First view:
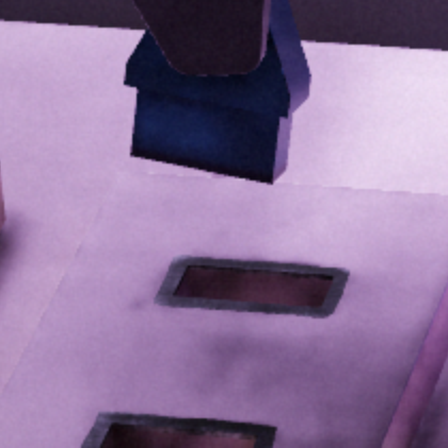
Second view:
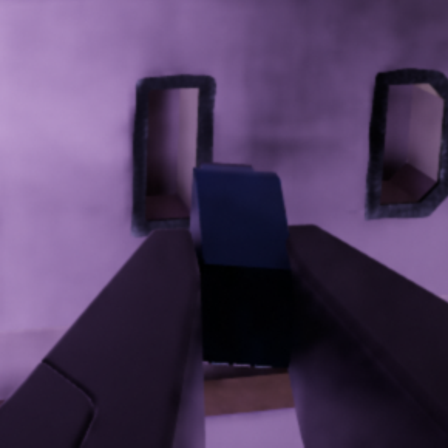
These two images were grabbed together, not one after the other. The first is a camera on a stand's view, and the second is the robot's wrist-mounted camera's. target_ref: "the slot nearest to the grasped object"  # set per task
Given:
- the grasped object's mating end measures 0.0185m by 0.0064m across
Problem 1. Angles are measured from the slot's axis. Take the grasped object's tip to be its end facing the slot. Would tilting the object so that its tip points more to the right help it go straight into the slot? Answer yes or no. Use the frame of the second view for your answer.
no

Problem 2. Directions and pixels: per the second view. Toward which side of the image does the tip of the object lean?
Right

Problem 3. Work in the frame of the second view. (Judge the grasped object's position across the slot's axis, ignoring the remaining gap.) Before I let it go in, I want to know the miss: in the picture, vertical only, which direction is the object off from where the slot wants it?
Down

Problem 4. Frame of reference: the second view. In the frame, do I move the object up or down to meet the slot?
up

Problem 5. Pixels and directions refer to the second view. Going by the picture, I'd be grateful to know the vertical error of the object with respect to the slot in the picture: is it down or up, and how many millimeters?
Down, 4.3 mm

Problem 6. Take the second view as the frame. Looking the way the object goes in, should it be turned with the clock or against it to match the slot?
Against it

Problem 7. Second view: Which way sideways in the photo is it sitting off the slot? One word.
right

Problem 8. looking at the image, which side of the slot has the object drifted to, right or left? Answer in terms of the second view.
right

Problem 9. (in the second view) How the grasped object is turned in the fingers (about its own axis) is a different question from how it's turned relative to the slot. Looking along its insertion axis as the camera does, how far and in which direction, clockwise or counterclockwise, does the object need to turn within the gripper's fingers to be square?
It needs to turn 6° counterclockwise in the fingers.

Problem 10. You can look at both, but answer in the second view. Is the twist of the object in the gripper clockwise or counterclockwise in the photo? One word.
clockwise

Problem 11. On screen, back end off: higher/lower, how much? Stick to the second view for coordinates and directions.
Higher, 7°
